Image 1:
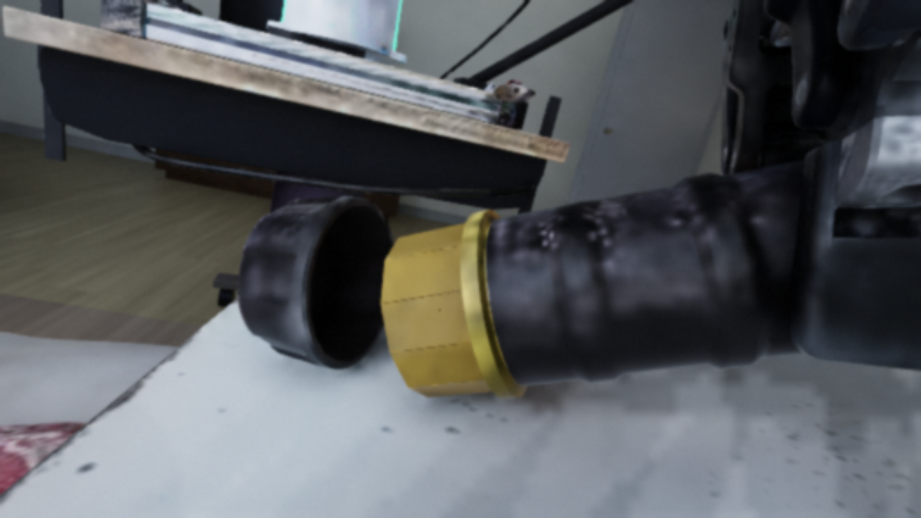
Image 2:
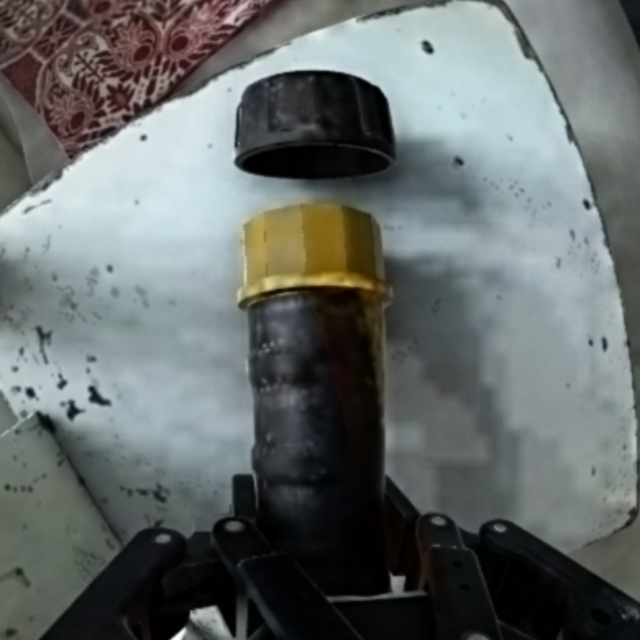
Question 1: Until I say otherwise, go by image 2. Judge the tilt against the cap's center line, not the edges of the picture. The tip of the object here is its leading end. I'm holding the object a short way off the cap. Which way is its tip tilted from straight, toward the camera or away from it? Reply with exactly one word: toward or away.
away

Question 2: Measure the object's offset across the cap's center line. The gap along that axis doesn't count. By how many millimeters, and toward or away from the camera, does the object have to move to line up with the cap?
6 mm toward the camera.

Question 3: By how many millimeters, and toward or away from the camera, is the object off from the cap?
6 mm away from the camera.

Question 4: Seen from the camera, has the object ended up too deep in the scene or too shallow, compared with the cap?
Too deep

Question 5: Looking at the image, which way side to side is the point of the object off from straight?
Left

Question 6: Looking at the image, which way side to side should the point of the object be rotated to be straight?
Right

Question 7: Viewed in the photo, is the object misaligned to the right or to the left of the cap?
Left

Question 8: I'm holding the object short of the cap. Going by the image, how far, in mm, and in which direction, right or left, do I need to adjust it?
3 mm, right

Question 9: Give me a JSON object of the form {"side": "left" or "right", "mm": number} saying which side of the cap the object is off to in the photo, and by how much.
{"side": "left", "mm": 3}
